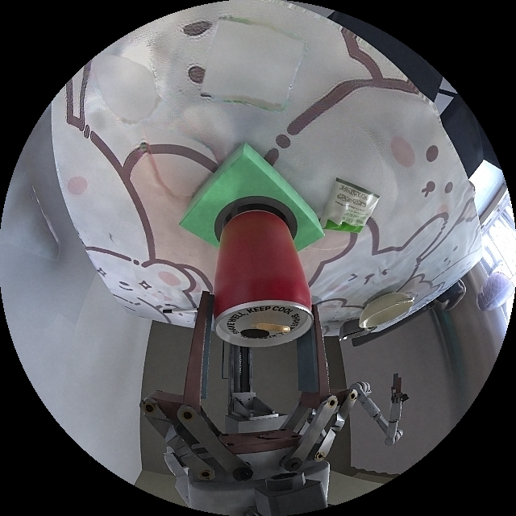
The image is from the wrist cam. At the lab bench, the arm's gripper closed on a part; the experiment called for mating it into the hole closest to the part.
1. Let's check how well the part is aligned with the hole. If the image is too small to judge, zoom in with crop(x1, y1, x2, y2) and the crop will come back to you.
crop(160, 200, 380, 420)
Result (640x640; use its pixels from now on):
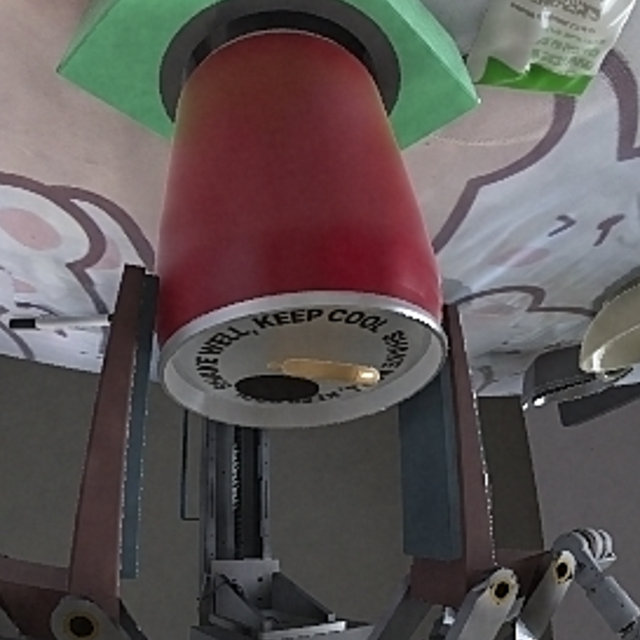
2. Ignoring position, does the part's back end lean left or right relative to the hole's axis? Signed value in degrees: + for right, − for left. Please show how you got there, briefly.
Leading end at [278, 116]
50 mm back along its center line: [290, 236]
If it were straight, that would be at [282, 253]
The difference has a component of 8.7 px right
At about 3.96 px/mm, that's 8.7 / 3.96 = 2.2 mm
Its back end leans asin(2.2 / 50) = 3° that way, so its leading end points left
Final answer: 3
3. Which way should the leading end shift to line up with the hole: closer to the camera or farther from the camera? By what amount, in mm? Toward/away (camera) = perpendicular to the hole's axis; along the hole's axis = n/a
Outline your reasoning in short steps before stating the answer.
Leading end at [278, 116], hole at [280, 92]
Gap along the axis ≈ 11.5 mm
Pushed straight in, it lands at [278, 92]
Its miss has a component of 0.7 px closer to the camera
Scale that way ≈ 2.22 px/mm
Offset = 0.7 / 2.22 = 0.3 mm
Final answer: farther, 0.3 mm
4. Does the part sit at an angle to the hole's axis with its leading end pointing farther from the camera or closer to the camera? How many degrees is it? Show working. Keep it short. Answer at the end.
If it were straight, the part would be seen about 45° from end-on
It's seen about 37° from end-on
Its back end leans 45 - 37 = 8° closer to the camera, so its leading end points farther from the camera
Final answer: farther, 8 deg
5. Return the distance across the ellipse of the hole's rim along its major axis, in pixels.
196 px
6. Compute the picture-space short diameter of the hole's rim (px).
147 px
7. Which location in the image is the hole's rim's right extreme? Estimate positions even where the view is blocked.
[377, 91]
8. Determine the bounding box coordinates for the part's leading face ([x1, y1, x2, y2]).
[181, 29, 374, 185]
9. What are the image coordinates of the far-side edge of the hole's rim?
[281, 157]
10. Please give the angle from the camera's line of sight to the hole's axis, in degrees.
42 deg
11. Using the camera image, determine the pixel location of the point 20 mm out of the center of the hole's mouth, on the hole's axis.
[281, 136]
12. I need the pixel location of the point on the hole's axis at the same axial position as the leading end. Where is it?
[280, 116]
